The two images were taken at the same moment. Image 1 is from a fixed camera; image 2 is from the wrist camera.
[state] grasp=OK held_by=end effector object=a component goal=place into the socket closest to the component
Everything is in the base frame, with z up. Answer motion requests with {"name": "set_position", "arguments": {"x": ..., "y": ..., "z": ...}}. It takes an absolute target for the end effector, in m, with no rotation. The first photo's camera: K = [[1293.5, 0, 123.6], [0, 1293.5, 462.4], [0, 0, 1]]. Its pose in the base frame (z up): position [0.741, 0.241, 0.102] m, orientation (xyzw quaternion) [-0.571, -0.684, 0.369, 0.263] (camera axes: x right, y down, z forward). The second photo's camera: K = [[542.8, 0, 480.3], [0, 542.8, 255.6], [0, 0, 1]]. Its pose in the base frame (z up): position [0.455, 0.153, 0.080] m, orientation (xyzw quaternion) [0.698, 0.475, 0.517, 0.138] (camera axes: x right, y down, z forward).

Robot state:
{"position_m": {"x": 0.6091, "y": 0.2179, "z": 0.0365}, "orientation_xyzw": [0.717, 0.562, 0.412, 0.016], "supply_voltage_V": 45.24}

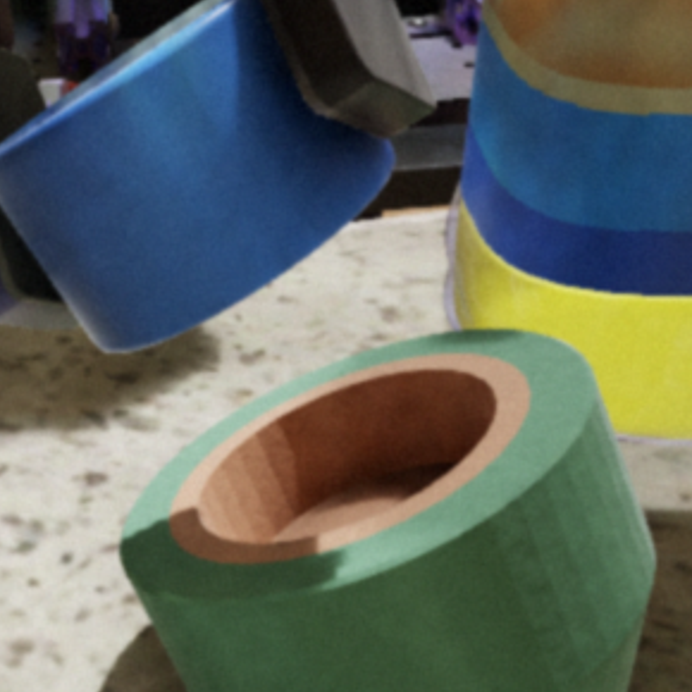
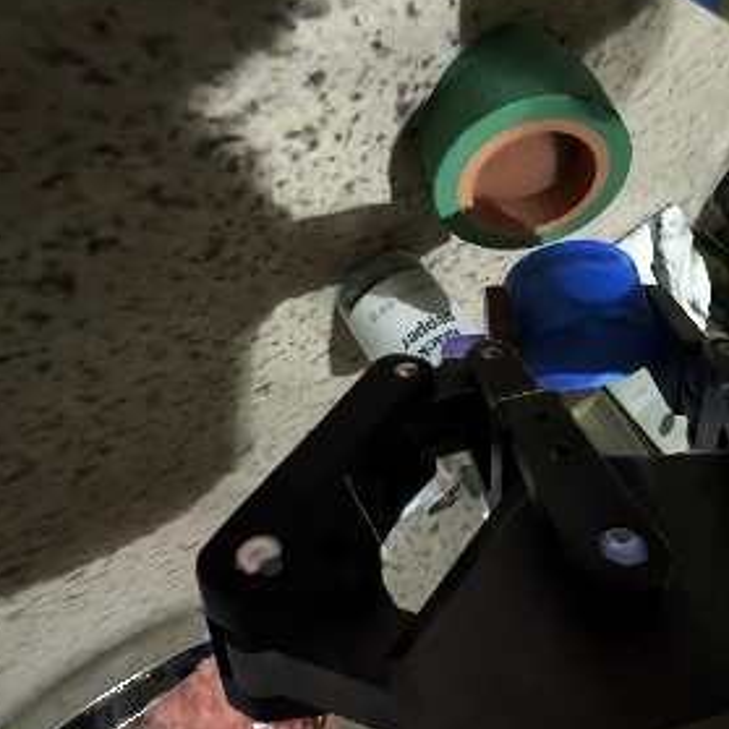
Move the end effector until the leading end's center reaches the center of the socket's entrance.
{"name": "set_position", "arguments": {"x": 0.6027, "y": 0.2300, "z": 0.0043}}
